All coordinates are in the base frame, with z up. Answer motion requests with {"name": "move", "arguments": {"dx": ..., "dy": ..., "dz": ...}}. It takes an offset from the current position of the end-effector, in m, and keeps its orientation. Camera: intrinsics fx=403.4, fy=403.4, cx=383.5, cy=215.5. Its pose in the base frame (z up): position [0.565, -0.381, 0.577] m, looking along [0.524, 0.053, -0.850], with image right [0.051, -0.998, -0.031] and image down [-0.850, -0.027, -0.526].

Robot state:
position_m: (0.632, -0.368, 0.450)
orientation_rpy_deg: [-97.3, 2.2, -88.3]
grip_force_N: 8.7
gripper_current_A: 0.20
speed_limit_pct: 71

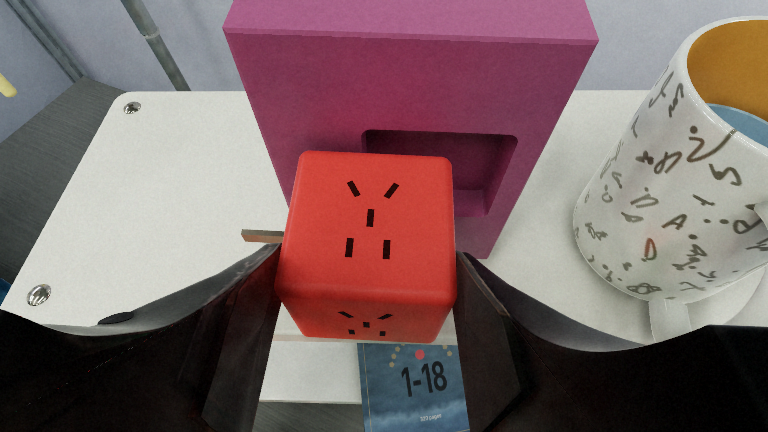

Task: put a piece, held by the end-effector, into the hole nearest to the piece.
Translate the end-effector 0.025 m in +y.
{"name": "move", "arguments": {"dx": 0.000, "dy": 0.025, "dz": 0.000}}

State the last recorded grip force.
8.7 N
